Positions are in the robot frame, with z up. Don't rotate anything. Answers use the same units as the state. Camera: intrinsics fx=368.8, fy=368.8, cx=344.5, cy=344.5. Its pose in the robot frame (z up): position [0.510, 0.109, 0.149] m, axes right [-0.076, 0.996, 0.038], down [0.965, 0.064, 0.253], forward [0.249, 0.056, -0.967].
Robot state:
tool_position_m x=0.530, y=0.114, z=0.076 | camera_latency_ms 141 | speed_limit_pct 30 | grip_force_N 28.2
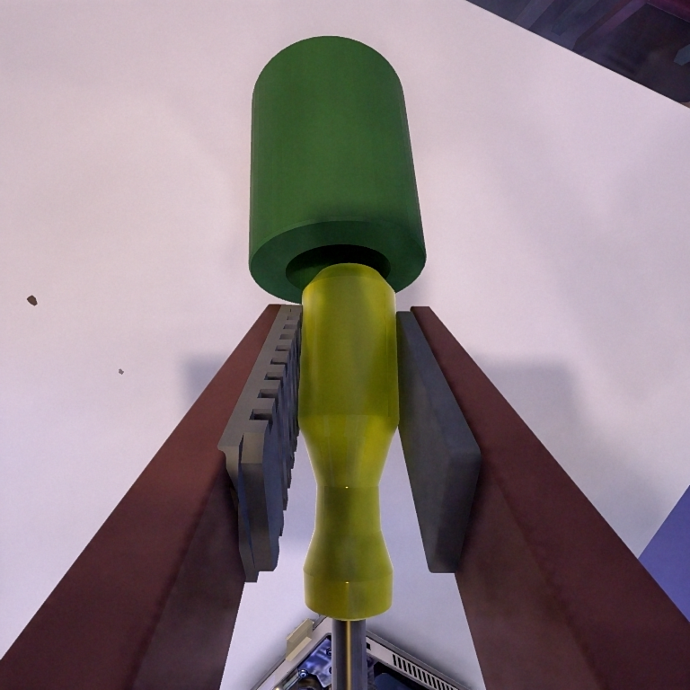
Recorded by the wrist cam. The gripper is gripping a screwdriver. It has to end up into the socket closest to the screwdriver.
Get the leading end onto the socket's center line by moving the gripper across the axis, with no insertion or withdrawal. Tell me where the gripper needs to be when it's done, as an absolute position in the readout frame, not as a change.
x=0.530, y=0.112, z=0.076
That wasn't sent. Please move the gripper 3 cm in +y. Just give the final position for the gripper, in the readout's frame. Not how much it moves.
x=0.530, y=0.144, z=0.076
